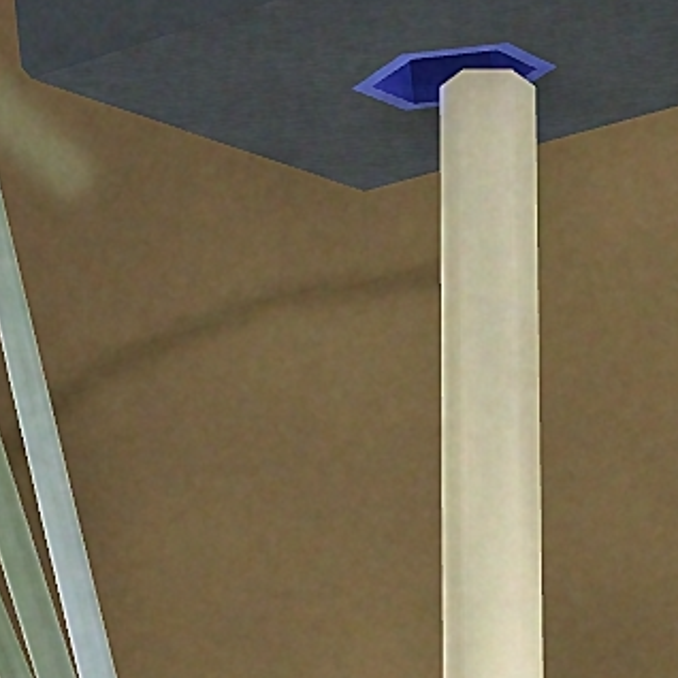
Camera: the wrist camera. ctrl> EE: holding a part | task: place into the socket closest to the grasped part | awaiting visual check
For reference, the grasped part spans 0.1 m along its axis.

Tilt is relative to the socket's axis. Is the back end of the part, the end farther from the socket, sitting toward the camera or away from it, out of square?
Toward the camera
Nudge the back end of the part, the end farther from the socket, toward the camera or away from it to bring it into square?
Away from it
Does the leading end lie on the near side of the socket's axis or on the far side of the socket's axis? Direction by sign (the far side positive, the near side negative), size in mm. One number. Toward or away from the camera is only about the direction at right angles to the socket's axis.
0
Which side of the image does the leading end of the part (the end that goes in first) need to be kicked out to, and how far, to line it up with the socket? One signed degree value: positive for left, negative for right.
6°
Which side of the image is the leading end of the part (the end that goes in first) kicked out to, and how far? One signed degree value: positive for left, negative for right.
-6°
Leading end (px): [487, 86]
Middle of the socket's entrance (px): [454, 77]
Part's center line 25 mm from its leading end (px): [492, 571]
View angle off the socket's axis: 72 degrees
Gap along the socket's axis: 1 mm
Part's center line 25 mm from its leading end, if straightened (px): [543, 576]
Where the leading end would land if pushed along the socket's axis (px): [486, 75]
